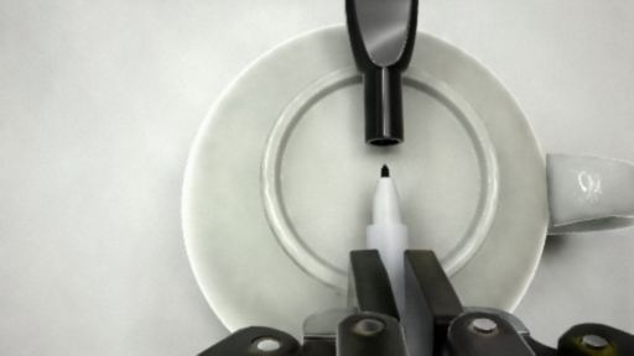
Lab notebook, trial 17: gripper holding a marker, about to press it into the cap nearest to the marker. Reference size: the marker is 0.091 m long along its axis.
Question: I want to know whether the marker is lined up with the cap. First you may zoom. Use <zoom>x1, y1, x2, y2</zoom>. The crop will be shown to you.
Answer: <zoom>270, 80, 470, 280</zoom>
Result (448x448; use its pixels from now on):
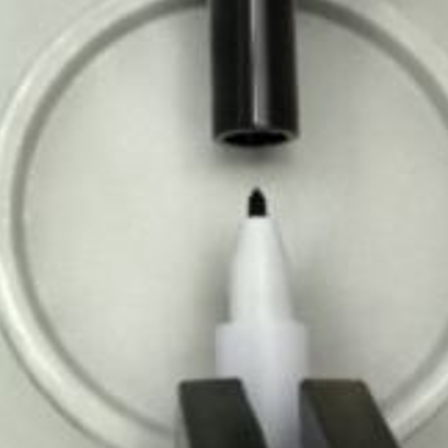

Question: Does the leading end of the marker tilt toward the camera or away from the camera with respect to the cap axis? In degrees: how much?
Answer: Away, 1°

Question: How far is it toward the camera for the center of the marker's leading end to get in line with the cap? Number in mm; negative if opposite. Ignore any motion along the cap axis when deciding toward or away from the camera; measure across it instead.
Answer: -2

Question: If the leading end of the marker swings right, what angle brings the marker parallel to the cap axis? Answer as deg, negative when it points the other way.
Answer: 0

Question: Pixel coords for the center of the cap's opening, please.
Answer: [255, 138]

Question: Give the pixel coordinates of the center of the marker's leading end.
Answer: [256, 186]

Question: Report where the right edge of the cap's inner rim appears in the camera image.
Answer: [288, 137]

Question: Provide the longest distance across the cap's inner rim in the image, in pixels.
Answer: 65 px

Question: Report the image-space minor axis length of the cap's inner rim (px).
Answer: 15 px

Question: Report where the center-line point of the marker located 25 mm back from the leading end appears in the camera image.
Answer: [263, 407]

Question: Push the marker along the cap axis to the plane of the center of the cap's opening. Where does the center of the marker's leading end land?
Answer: [254, 134]
